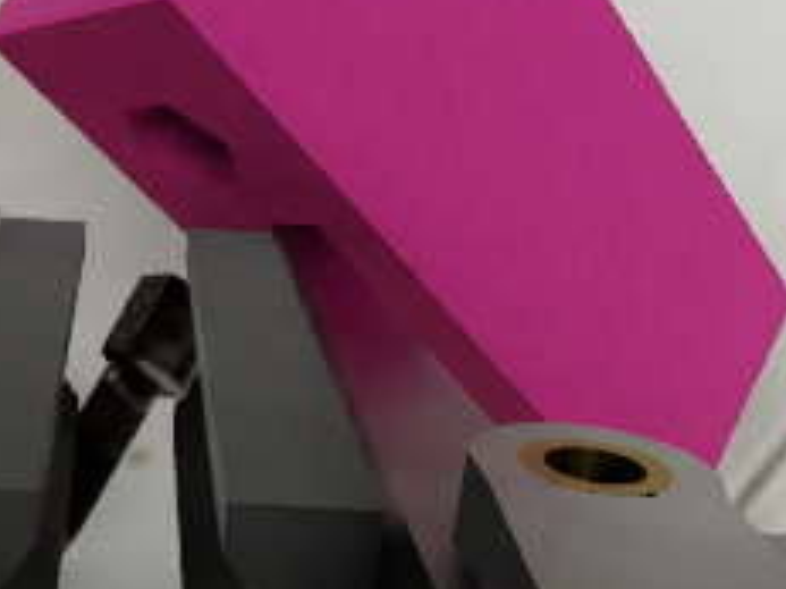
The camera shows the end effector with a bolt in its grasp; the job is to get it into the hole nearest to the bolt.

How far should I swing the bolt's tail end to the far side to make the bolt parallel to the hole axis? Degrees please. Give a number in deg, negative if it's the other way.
3
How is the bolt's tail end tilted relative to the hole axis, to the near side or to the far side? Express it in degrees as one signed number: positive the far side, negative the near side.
-3
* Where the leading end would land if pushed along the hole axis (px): [244, 191]
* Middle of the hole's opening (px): [183, 147]
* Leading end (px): [184, 298]
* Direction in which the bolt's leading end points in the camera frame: [0.46, -0.86, 0.23]
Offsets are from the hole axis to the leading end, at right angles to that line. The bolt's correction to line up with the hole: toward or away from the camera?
Toward
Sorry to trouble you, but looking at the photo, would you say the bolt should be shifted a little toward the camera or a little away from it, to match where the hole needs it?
toward
